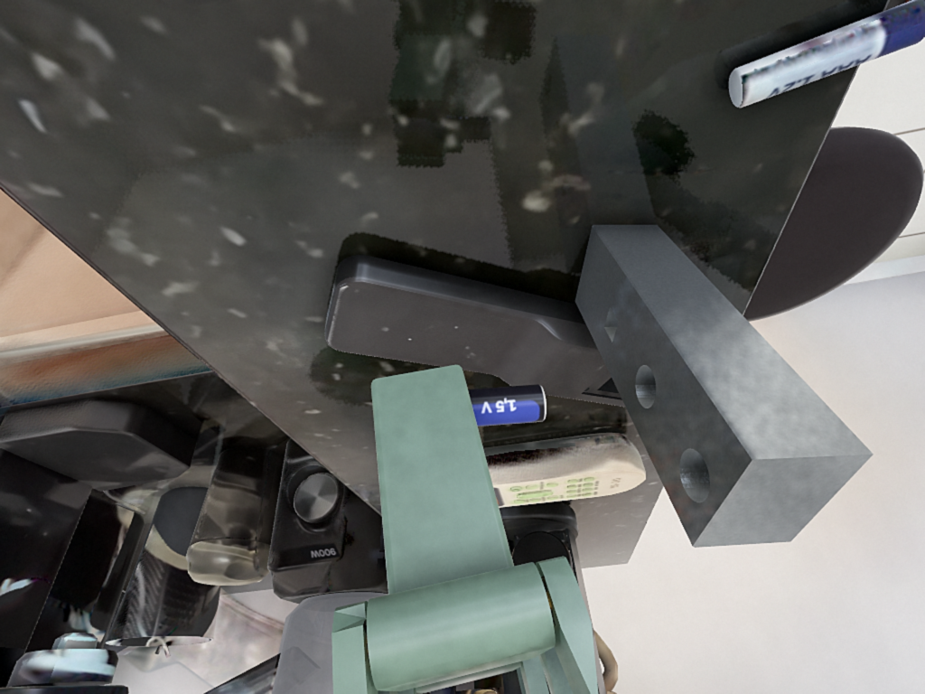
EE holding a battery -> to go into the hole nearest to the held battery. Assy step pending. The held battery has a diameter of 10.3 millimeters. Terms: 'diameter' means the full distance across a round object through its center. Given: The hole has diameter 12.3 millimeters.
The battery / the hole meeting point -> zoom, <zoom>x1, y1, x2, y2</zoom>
<zoom>450, 310, 780, 640</zoom>
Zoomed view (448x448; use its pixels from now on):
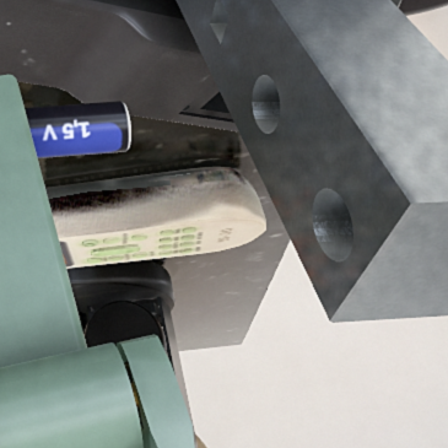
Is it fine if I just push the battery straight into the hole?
No. Swing the battery's tail end 2 deg toward the top of the picture and 3 deg nearer to the camera, pivoting on its leading end. Shift the battery 3.6 mm toward the top of the picture and 1.6 mm further from the camera. Then push it straight in.
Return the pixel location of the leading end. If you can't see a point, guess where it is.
(127, 125)
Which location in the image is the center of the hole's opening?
(265, 104)
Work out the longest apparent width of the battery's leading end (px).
51
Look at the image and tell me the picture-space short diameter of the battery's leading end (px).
10
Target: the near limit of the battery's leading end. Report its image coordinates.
(132, 126)
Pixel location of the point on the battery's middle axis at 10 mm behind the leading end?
(78, 129)
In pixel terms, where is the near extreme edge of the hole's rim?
(280, 103)
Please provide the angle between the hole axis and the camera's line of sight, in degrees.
64
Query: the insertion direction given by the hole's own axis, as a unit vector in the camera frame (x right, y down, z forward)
[1.00, -0.02, 0.08]
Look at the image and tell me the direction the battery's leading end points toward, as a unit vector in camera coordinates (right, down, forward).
[1.00, -0.07, 0.04]
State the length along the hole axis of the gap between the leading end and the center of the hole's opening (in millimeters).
30.3
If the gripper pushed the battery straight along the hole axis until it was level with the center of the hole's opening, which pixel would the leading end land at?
(270, 121)
